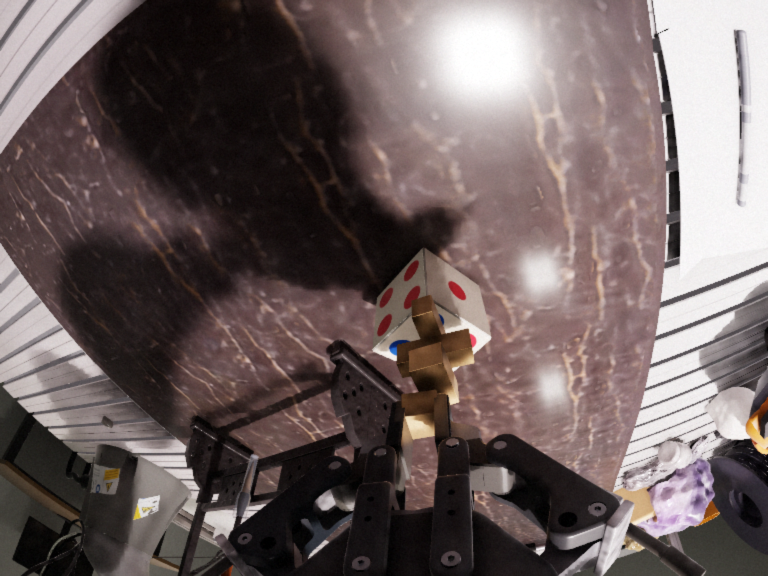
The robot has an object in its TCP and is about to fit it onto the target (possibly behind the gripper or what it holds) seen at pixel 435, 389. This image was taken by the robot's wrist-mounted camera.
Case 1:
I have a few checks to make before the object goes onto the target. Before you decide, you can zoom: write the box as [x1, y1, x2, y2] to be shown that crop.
[330, 330, 470, 470]
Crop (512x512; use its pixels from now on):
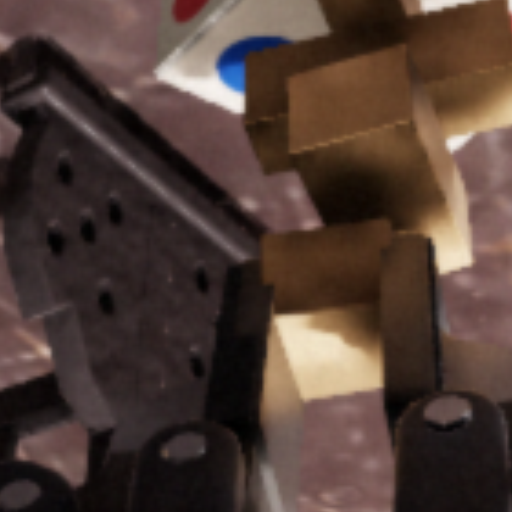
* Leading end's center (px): (339, 267)
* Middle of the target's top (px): (385, 216)
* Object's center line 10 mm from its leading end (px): (342, 323)
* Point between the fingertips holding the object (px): (342, 304)
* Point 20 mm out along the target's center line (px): (392, 335)
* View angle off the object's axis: 51 deg
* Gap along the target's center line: 6 mm
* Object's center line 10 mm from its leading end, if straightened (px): (341, 326)

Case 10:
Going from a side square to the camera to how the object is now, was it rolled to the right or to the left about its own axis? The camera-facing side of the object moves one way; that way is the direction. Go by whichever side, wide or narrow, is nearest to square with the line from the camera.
Left

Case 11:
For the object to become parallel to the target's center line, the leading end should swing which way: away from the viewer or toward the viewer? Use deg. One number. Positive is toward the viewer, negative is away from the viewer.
4

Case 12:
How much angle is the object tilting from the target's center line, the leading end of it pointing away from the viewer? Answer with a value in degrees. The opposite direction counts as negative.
4

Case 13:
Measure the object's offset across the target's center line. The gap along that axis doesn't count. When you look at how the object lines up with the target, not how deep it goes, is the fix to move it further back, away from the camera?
No

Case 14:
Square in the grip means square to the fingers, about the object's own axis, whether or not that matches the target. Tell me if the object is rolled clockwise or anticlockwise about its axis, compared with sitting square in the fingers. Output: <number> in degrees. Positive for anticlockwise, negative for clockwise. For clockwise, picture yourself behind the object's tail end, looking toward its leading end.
3
